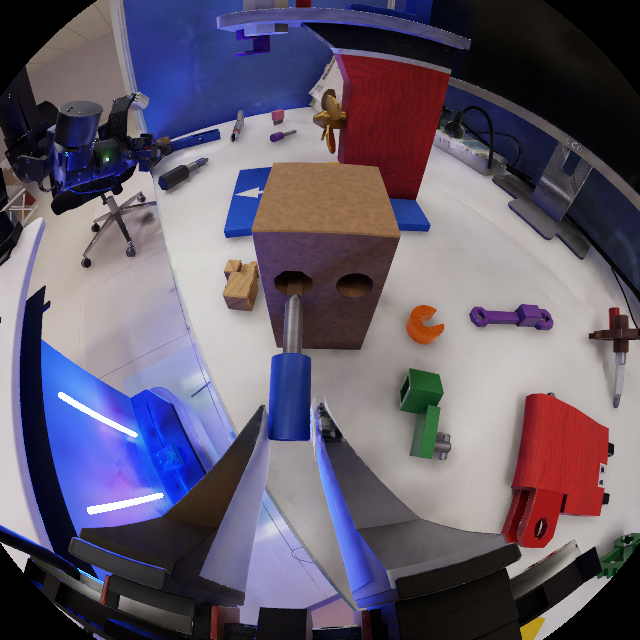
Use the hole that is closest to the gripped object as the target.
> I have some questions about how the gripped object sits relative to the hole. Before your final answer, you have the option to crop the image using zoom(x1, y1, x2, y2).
zoom(190, 210, 410, 430)
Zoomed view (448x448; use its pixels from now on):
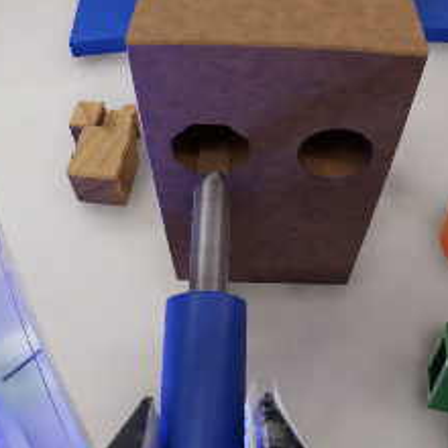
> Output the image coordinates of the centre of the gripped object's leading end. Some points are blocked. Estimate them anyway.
[213, 174]
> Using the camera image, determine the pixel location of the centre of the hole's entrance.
[210, 150]
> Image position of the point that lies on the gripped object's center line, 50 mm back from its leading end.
[204, 403]
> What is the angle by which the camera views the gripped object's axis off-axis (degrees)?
60°
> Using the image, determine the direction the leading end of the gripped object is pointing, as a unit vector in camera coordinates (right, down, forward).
[0.00, -0.91, 0.42]
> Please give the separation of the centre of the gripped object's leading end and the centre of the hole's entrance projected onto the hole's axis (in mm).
2.7 mm
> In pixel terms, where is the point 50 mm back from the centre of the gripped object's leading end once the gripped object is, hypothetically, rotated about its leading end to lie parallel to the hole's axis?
[198, 397]
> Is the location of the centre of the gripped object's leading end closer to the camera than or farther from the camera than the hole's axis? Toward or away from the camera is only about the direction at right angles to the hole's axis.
Farther
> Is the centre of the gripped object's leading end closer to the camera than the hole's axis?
No
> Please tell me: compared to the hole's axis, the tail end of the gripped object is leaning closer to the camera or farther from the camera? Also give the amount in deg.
Farther, 7°
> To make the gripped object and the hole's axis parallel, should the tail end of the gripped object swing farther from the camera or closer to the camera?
Closer
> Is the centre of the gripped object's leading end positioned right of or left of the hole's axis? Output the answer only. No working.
Right
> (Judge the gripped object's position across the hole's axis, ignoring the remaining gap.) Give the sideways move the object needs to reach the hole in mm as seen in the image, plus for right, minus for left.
-1.1 mm
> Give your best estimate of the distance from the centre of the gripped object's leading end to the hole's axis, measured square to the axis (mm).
5.3 mm
